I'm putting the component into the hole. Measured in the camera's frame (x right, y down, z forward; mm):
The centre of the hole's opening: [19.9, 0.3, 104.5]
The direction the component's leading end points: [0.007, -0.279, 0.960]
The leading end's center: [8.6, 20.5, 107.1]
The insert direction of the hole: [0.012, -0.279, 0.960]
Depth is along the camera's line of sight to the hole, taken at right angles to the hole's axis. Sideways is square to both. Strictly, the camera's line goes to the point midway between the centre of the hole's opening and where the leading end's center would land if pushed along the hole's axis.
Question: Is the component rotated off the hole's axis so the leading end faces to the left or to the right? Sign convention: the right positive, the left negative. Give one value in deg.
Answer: 0

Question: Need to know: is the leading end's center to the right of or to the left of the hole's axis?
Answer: left

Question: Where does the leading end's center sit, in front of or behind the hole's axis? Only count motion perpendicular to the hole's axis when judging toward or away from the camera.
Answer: behind
